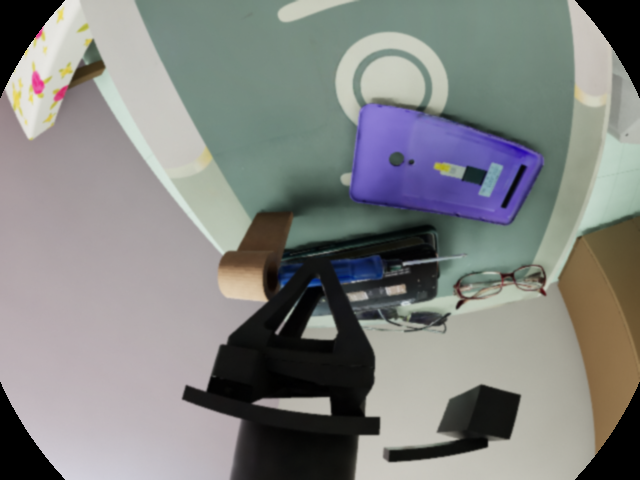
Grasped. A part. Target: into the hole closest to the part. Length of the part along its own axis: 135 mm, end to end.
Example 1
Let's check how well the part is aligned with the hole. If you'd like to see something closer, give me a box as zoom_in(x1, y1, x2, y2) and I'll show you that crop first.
zoom_in(250, 230, 370, 350)
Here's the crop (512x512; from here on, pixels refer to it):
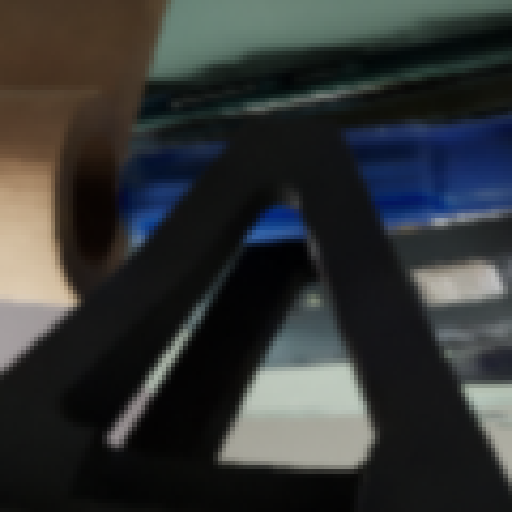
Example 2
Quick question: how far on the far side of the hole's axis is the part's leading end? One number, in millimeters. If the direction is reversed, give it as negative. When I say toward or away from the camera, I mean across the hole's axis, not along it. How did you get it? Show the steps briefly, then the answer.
Leading end at [123, 200], hole at [97, 199]
Gap along the axis ≈ 2.7 mm
Pushed straight in, it lands at [108, 199]
Its miss has a component of 10.7 px away from the camera
Scale that way ≈ 2.28 px/mm
Offset = 10.7 / 2.28 = 4.7 mm
So: 4.7
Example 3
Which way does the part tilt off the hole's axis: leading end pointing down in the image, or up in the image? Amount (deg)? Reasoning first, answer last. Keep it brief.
Leading end at [123, 200]
50 mm back along its center line: [439, 170]
If it were straight, that would be at [441, 210]
The difference has a component of 40.7 px up in the image
At about 6.55 px/mm, that's 40.7 / 6.55 = 6.2 mm
Its rear end leans asin(6.2 / 50) = 7° that way, so its leading end points down in the image
So: down, 7 deg
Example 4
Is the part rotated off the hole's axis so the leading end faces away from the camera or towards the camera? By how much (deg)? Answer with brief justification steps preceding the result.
If it were straight, the part would be seen about 70° from end-on
It's seen about 75° from end-on
Its rear end leans 75 - 70 = 5° away from the camera, so its leading end points towards the camera
So: towards, 5 deg
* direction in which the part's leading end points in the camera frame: [-0.99, 0.11, 0.07]
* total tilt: 9 deg
